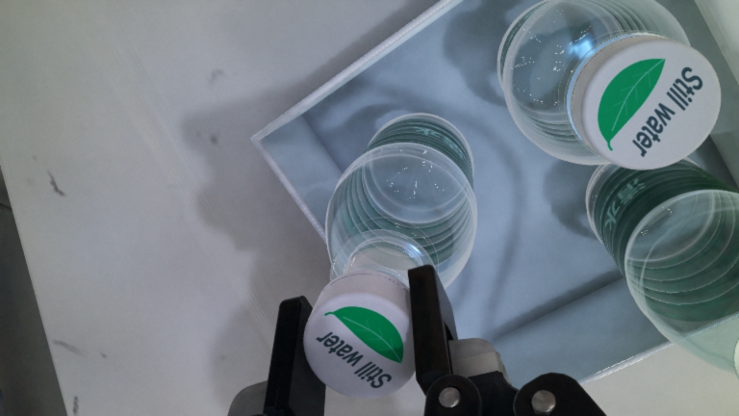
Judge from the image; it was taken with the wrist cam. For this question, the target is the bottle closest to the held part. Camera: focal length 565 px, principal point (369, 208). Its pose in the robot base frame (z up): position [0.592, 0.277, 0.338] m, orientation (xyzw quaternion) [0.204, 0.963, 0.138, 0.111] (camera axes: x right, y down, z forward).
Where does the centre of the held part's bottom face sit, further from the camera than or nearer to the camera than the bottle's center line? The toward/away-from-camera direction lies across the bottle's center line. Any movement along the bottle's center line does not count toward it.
Further
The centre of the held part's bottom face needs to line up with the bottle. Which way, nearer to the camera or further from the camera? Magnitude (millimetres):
4 mm nearer
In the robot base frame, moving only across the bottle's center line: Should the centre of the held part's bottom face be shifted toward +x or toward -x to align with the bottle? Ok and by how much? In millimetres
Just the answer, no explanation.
3 mm -x
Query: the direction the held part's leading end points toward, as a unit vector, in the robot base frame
[0.04, 0.04, -1.00]
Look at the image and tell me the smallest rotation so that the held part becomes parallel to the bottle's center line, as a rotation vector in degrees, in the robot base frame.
[-2, 2, 0]
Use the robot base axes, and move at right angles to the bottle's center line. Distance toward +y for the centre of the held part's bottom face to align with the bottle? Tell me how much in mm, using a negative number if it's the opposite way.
-3
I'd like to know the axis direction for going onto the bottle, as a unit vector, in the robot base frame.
[0.00, 0.00, -1.00]
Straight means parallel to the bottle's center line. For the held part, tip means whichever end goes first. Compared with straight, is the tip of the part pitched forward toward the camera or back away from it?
The tip is pitched back away from the camera.
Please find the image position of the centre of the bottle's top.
(375, 304)
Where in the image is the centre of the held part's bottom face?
(368, 322)
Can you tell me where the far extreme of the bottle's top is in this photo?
(364, 339)
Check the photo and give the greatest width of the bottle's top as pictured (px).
86
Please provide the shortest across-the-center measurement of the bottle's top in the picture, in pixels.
76
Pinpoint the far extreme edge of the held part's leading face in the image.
(353, 369)
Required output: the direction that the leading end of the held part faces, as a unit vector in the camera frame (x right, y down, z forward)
[0.14, -0.26, 0.96]
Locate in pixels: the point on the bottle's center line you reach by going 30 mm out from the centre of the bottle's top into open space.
(357, 361)
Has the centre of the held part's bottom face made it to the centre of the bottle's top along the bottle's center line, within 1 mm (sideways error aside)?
No
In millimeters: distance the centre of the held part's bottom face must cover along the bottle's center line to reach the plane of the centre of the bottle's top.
4 mm
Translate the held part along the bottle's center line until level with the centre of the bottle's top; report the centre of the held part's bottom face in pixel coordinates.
(371, 315)
